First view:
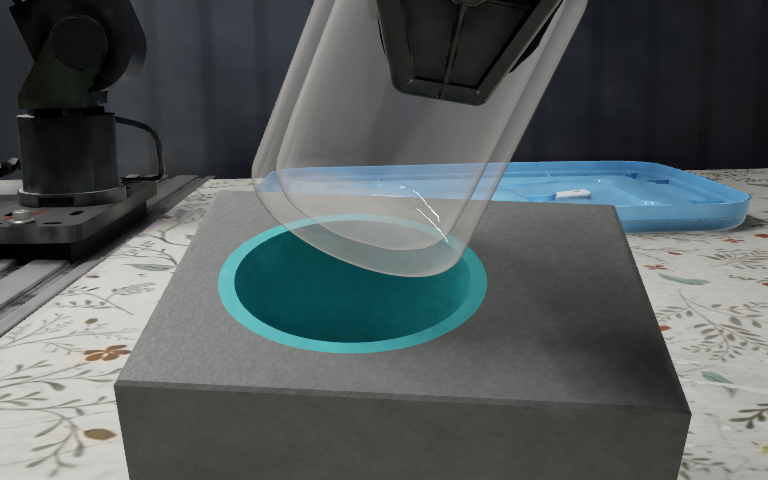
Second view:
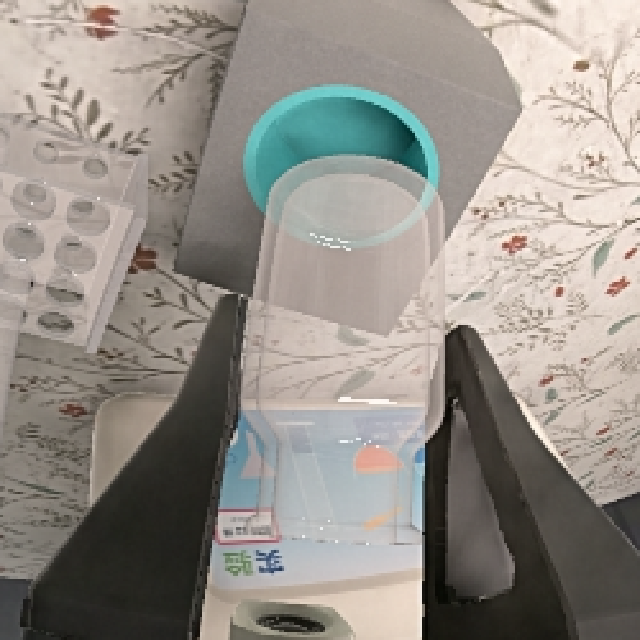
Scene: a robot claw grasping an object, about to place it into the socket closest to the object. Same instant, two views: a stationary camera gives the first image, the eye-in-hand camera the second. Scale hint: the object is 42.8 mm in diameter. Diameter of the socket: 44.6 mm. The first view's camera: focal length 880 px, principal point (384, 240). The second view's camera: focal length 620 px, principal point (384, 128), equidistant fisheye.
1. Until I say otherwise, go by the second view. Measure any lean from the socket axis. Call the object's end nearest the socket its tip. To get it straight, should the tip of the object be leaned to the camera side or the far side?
Lean it 23° to the far side.
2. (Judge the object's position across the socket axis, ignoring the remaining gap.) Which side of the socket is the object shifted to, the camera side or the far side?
The far side, 0.6 mm.
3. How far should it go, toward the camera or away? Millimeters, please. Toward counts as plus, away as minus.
+0.6 mm
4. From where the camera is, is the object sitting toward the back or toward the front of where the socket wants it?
back
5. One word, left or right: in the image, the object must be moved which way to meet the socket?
left
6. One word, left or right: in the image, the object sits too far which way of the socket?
right
